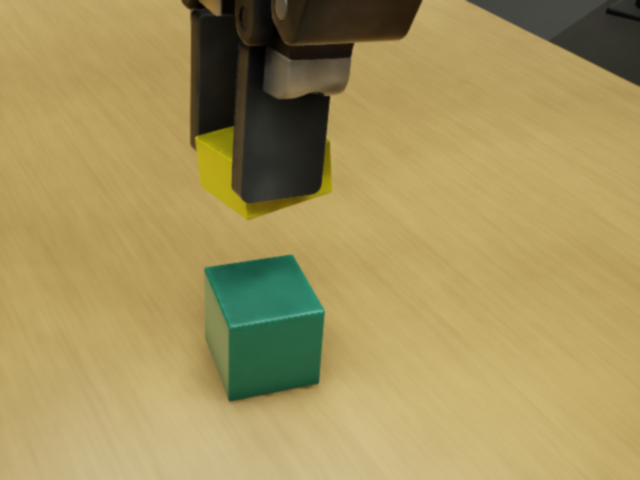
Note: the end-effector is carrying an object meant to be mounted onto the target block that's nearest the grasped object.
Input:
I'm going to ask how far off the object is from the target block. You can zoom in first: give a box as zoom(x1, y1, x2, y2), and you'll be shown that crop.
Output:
zoom(100, 70, 400, 370)
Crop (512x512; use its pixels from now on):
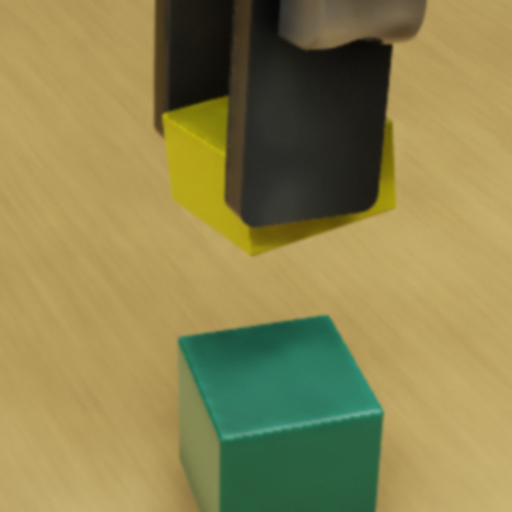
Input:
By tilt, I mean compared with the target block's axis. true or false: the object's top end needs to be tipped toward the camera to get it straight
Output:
true
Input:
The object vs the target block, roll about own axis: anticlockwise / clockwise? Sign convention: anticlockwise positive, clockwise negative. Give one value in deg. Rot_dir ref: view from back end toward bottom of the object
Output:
14.2
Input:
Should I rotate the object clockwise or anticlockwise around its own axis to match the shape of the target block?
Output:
Clockwise
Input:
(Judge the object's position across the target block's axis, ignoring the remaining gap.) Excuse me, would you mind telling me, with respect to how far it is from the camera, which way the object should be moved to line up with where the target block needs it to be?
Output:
Nearer the camera
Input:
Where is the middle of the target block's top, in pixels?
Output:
(278, 372)
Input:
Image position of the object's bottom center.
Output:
(282, 205)
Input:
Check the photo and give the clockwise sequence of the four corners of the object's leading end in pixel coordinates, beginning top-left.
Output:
(170, 200), (310, 157), (398, 209), (251, 258)
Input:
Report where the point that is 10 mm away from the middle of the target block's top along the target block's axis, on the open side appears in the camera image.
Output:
(279, 322)
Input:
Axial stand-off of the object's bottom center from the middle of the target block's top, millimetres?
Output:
31 mm
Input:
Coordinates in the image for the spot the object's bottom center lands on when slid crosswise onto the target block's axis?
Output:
(282, 212)
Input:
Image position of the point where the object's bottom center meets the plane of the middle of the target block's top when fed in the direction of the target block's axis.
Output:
(278, 364)
